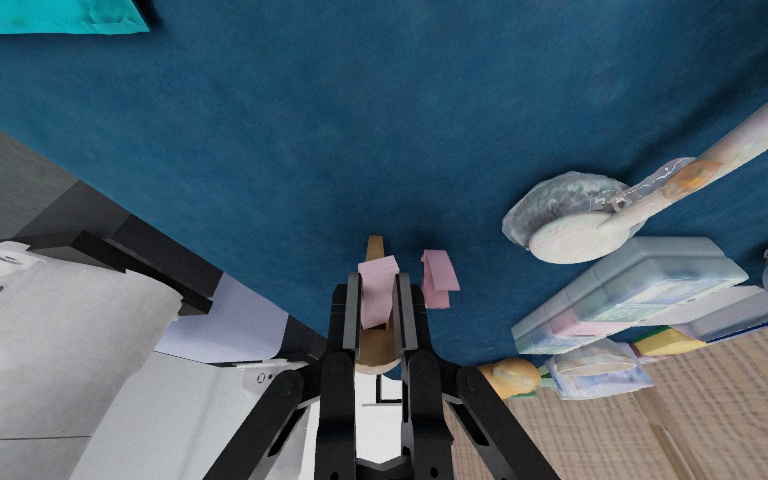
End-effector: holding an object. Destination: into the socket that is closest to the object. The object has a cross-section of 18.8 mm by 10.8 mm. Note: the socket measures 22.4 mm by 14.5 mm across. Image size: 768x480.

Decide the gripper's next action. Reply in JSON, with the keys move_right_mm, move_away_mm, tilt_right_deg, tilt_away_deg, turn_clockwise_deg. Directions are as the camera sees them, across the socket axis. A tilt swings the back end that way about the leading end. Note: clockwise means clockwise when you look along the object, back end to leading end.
{"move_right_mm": -0.1, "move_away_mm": -0.3, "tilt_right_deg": 0, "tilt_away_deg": 1, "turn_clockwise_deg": 19}
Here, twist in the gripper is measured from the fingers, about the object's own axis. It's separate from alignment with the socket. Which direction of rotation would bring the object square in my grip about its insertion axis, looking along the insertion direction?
Clockwise
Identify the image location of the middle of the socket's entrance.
(373, 319)
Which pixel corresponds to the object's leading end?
(373, 318)
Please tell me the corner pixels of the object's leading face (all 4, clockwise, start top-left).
(359, 315), (383, 308), (388, 321), (363, 329)
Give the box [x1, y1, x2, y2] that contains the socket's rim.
[357, 309, 388, 329]
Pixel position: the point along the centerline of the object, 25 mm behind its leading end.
(375, 306)
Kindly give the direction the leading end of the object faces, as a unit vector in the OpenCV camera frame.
[-0.07, 0.59, 0.80]
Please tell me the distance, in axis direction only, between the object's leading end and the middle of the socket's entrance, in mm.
0.5
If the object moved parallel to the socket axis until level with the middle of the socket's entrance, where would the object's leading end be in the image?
(373, 318)
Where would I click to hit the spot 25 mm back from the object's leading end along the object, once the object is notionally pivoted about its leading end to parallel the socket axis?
(374, 305)
